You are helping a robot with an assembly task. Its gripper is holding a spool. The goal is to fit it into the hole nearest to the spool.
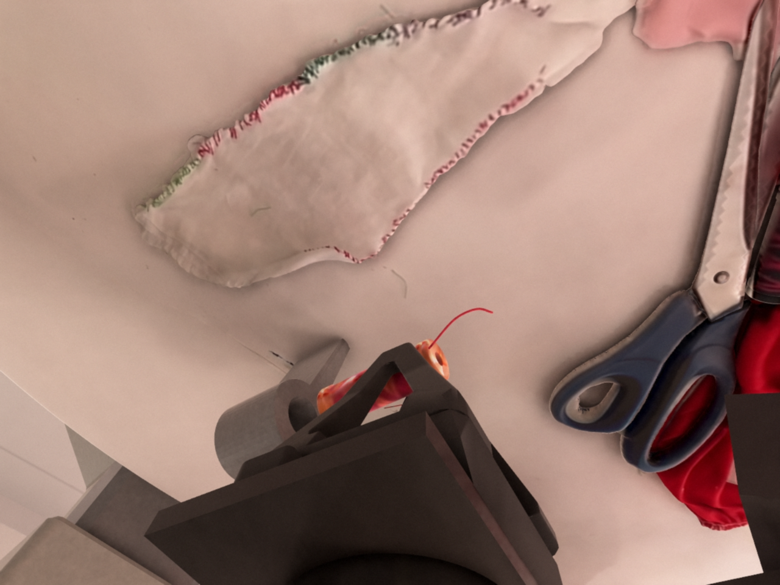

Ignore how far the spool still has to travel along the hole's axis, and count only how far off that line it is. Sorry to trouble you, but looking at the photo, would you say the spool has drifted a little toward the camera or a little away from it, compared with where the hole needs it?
away
